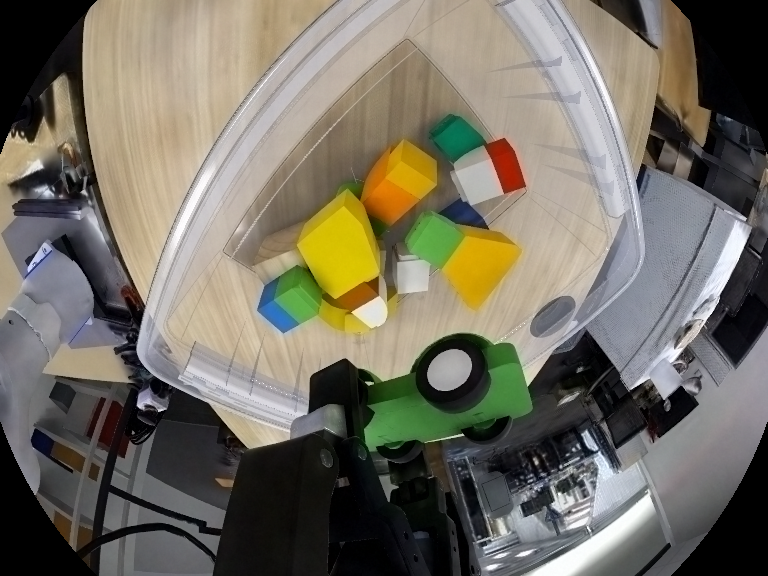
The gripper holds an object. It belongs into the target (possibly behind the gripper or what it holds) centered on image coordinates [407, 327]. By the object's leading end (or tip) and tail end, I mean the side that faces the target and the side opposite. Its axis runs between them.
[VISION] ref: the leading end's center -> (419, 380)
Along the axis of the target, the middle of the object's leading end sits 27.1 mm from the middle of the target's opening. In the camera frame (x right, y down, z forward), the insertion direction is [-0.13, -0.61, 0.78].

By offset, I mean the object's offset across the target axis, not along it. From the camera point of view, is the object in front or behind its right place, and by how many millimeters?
Behind, 9.9 mm
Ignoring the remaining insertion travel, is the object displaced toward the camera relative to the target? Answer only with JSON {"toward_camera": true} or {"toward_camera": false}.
{"toward_camera": false}
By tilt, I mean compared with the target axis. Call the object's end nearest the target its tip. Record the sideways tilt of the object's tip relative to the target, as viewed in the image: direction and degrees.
Right, 9°
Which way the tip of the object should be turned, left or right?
It should be turned to the left.
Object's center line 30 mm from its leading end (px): (422, 438)
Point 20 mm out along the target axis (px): (415, 357)
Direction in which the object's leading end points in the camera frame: [0.02, -0.64, 0.77]
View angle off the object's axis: 59°
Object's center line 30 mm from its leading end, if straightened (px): (433, 437)
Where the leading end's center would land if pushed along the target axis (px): (408, 339)
